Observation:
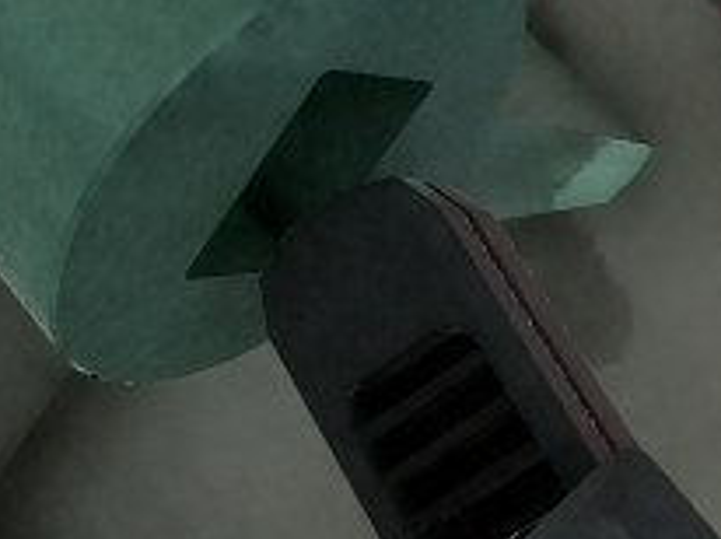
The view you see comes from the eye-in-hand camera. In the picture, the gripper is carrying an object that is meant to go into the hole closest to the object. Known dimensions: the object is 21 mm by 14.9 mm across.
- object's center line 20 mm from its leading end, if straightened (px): (485, 361)
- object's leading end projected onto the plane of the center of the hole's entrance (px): (314, 178)
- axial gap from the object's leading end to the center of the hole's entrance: 5.2 mm
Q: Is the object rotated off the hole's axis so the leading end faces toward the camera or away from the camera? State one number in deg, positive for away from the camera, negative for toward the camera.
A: -5.3
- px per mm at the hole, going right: 10.2
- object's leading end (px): (347, 214)
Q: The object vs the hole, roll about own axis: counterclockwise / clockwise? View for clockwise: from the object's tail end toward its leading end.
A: clockwise
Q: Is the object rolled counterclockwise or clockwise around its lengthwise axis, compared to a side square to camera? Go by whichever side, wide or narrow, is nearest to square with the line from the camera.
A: counterclockwise
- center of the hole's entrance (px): (312, 178)
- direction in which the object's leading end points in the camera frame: [-0.50, -0.83, 0.27]
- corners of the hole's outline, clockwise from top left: (324, 68), (437, 82), (302, 267), (180, 280)
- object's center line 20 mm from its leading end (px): (452, 391)
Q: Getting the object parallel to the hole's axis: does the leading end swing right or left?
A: left
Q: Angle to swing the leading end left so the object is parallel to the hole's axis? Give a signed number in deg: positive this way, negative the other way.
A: 12.0
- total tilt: 13.1°
